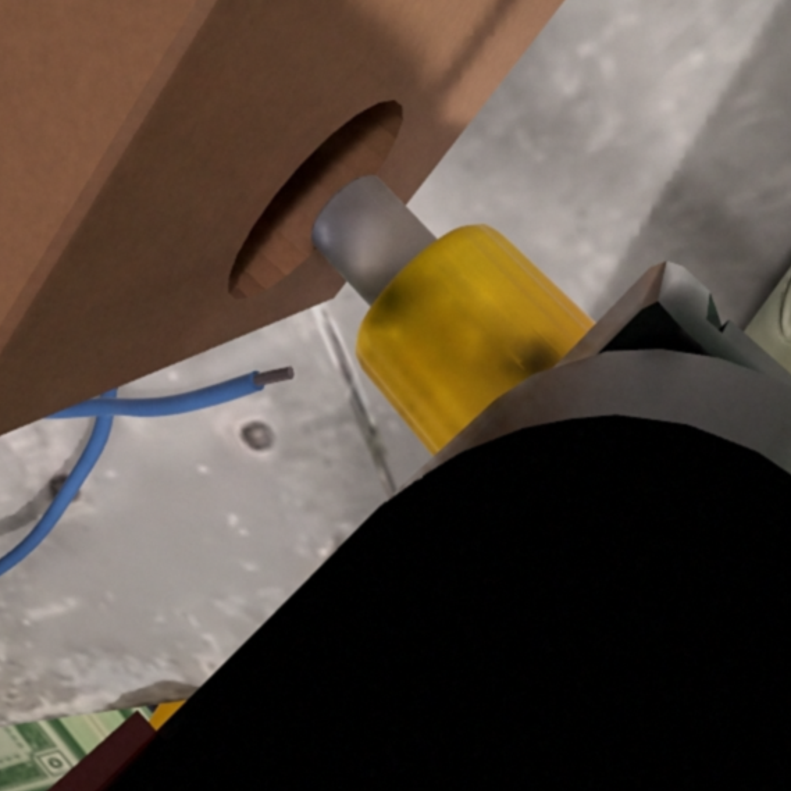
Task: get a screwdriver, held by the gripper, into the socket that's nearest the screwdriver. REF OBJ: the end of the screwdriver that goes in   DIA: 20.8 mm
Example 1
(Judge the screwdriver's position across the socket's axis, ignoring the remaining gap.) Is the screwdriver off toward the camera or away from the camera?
away from the camera
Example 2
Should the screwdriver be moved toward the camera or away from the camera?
toward the camera
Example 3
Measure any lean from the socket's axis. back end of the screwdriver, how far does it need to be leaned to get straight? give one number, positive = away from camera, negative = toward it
+8°
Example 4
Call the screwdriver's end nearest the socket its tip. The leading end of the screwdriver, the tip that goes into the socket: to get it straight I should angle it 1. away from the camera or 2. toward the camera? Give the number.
2
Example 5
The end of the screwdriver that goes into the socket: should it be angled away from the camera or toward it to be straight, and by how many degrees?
Toward the camera, 8°
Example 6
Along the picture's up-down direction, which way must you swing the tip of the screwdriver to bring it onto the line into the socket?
Downward
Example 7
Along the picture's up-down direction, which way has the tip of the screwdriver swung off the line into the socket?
Upward
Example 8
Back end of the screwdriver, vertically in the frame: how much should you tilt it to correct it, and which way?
5°, up
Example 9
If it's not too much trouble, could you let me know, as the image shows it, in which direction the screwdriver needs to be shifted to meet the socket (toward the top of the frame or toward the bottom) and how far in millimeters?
Toward the bottom of the frame, 1 mm
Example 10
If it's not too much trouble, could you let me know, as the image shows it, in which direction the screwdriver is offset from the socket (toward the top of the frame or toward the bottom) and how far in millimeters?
Toward the top of the frame, 1 mm
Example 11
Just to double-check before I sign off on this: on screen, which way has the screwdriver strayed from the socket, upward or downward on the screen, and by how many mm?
Upward, 1 mm
